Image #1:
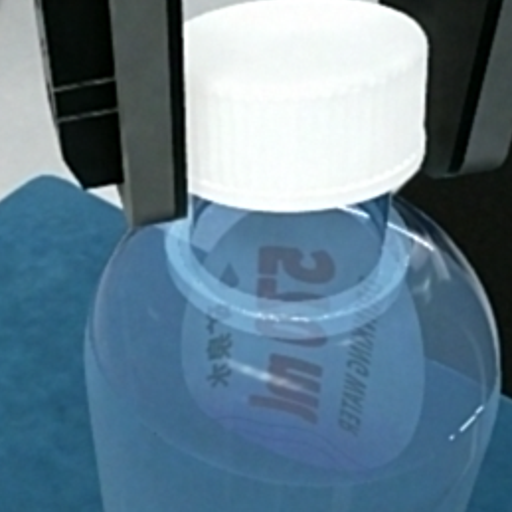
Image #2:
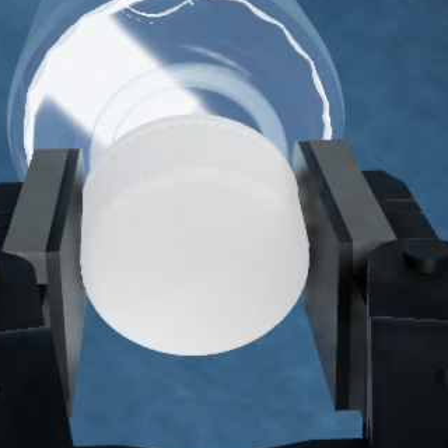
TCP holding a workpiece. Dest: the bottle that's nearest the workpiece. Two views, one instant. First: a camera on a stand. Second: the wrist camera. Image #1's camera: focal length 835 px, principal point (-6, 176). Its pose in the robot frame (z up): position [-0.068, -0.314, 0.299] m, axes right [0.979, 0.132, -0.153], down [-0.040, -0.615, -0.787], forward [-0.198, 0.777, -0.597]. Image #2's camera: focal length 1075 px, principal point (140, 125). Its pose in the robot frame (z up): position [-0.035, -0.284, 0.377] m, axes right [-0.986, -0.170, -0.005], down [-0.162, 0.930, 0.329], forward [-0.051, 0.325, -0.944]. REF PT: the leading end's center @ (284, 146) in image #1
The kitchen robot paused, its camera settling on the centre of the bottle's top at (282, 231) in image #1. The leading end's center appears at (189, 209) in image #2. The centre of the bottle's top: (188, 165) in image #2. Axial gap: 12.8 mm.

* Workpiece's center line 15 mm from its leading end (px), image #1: (283, 35)
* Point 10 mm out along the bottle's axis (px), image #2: (191, 189)
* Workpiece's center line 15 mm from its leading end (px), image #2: (195, 270)
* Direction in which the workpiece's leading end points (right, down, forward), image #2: [-0.01, -0.47, 0.88]
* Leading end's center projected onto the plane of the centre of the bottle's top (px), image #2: (186, 177)
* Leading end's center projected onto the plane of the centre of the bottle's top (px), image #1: (279, 221)
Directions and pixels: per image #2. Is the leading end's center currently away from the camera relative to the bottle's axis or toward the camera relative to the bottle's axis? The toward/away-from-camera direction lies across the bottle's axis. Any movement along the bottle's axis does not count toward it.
Away
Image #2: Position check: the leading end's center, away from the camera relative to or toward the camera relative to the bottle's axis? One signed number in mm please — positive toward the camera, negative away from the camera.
-2
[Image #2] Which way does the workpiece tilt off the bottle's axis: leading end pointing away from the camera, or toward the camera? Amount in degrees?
Toward, 9 degrees
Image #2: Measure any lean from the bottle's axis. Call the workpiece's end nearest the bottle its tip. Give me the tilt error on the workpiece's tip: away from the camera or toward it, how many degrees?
Toward the camera, 9°
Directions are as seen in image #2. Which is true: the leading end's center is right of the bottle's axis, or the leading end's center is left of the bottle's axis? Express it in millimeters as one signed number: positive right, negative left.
0
